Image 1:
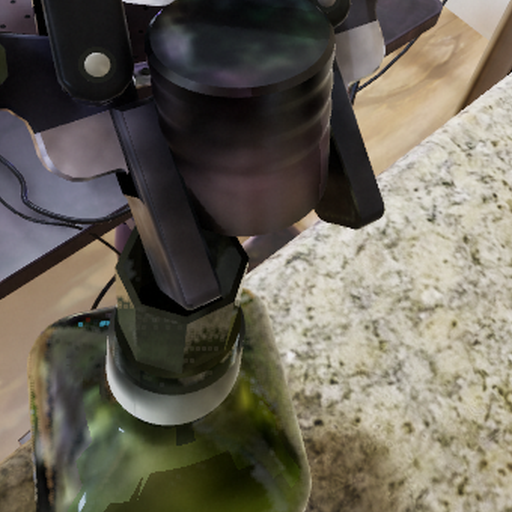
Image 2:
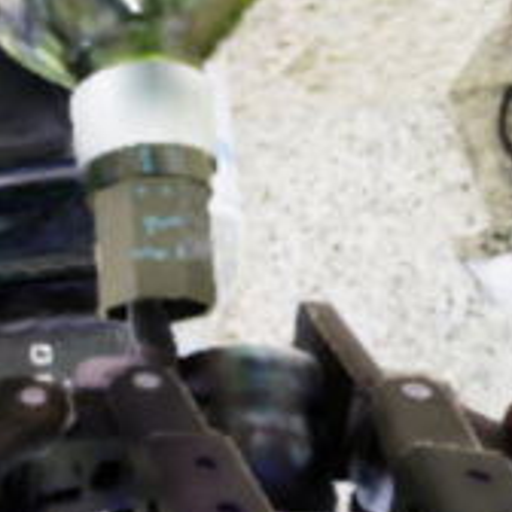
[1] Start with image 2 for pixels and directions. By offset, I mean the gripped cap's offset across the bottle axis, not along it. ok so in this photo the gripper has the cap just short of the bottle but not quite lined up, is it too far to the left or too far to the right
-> too far to the right
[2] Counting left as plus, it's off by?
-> -16 mm
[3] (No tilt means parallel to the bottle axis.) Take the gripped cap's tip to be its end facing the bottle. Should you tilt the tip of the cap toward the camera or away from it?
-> toward
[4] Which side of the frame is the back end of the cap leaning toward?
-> Left
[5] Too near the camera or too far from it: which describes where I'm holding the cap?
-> Too near the camera.
